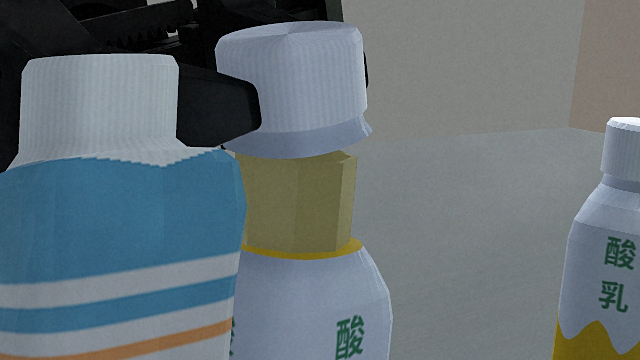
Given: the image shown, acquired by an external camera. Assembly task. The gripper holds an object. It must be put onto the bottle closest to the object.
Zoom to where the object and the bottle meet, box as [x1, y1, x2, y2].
[150, 0, 400, 250]
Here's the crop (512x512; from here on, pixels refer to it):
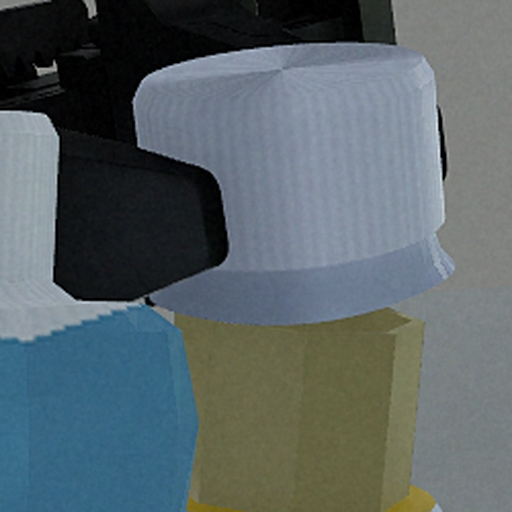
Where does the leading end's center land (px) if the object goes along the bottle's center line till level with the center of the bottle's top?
(299, 312)
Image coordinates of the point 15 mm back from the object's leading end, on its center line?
(290, 161)
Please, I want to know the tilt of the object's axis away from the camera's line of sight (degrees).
74
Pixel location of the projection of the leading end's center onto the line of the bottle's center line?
(303, 278)
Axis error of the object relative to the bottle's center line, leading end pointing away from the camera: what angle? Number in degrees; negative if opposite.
8
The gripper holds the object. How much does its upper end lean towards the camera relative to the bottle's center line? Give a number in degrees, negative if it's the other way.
8
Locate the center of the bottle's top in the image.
(300, 312)
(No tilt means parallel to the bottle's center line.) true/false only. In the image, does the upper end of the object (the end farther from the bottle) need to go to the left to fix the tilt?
false
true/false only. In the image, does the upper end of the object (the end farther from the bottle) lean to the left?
true
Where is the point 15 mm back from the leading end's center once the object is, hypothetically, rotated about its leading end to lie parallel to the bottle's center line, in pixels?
(312, 158)
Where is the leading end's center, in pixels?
(302, 278)
